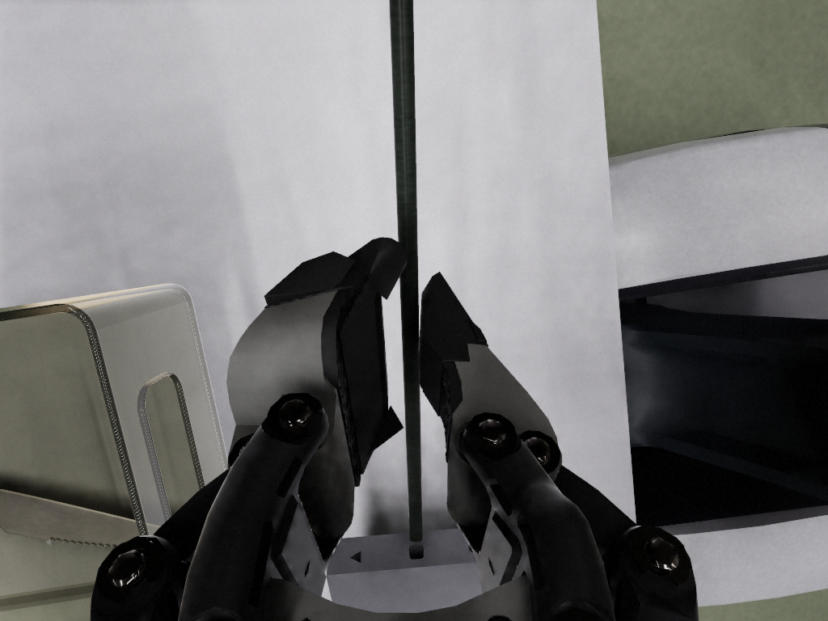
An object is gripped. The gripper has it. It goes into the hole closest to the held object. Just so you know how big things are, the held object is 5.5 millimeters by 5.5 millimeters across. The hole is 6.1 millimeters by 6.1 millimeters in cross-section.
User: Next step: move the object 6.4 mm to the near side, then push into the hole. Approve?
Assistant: No. Tilt the object's back end 4.9 deg to the far side, pivoting on its leading end. Twist it 3.1 deg counterclockwise, as seen from its back end. Then make that move, and guide it straight in.
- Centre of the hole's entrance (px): (416, 551)
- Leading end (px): (416, 536)
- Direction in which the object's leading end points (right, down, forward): [0.02, 0.79, 0.61]

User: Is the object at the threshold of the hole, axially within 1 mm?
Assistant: Yes
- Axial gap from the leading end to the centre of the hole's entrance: 0.6 mm
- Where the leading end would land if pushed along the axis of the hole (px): (416, 537)
